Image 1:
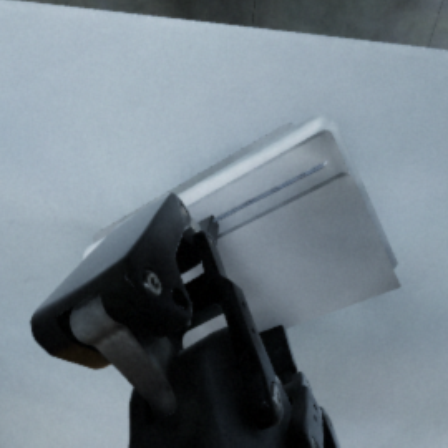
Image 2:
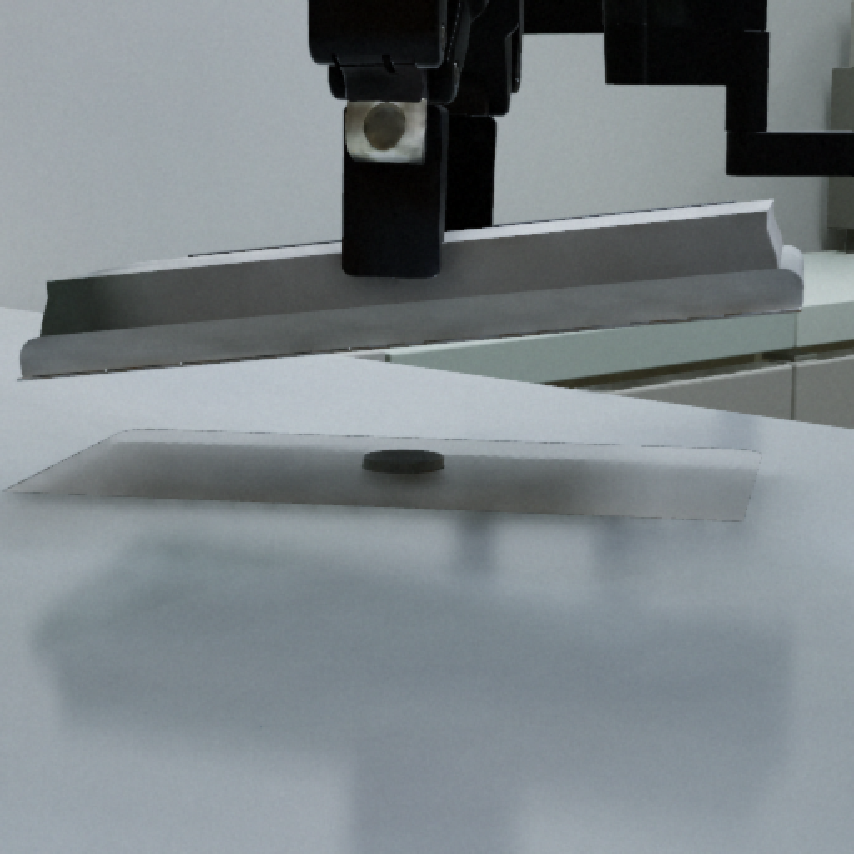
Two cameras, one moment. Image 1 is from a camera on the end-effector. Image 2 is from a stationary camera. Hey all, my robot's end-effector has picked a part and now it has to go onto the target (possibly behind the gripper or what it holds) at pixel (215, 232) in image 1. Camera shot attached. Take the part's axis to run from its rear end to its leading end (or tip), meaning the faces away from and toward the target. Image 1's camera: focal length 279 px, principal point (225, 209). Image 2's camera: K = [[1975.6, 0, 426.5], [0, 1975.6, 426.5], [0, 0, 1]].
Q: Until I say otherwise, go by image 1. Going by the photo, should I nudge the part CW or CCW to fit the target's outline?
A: Nudge it 2° CW.
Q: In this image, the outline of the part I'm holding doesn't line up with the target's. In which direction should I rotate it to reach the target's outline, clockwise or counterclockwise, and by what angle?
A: Clockwise, 2°.
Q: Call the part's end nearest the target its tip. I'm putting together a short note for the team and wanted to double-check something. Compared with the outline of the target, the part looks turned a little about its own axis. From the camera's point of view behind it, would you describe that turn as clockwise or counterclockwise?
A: Counterclockwise
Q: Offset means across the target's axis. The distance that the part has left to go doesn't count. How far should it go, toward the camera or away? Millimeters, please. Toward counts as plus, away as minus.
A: -1.5 mm
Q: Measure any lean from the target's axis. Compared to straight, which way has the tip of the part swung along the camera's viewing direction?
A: Toward the camera
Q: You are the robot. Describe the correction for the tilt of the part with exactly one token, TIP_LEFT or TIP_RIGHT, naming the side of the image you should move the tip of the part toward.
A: TIP_LEFT
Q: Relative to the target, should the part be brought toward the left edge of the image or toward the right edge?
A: It should be brought toward the left edge.
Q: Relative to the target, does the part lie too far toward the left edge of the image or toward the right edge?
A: It lies too far toward the right edge.
